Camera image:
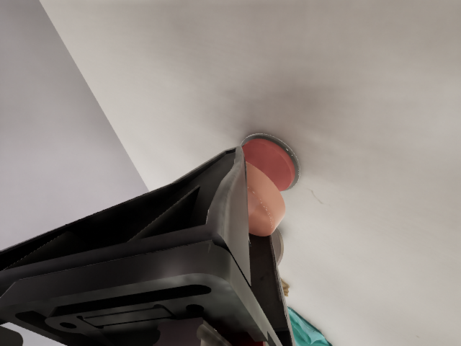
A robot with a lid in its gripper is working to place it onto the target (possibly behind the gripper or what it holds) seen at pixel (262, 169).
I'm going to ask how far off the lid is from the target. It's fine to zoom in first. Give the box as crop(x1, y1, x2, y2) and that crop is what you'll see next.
crop(190, 80, 330, 220)
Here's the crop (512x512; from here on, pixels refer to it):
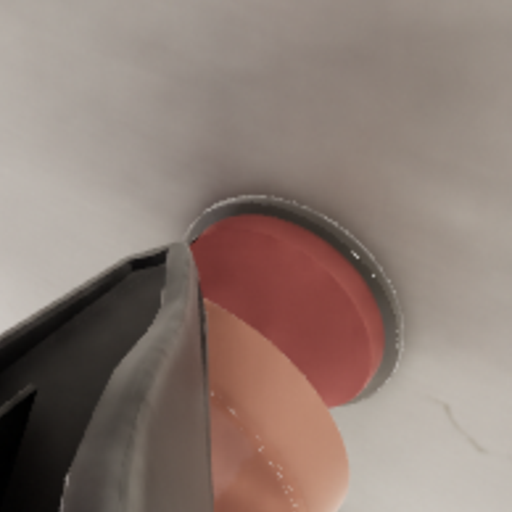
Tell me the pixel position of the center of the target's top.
[265, 326]
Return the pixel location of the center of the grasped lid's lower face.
[209, 410]
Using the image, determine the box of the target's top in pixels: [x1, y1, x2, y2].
[175, 228, 372, 410]
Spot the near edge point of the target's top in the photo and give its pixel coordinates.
[319, 263]
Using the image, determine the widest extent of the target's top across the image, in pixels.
226 px
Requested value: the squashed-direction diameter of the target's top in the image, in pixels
143 px
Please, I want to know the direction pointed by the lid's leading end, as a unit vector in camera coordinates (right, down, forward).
[0.62, -0.60, 0.51]
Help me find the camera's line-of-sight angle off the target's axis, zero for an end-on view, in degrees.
51.1 degrees
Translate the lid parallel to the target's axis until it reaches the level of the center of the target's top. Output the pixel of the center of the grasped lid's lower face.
[290, 317]
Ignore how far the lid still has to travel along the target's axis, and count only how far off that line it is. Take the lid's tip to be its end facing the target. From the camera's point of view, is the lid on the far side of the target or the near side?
The near side
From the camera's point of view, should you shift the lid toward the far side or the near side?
The far side
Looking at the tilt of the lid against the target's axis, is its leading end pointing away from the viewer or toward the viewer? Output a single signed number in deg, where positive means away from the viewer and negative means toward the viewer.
-0.7
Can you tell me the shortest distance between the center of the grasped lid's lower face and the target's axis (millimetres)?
8.1 mm
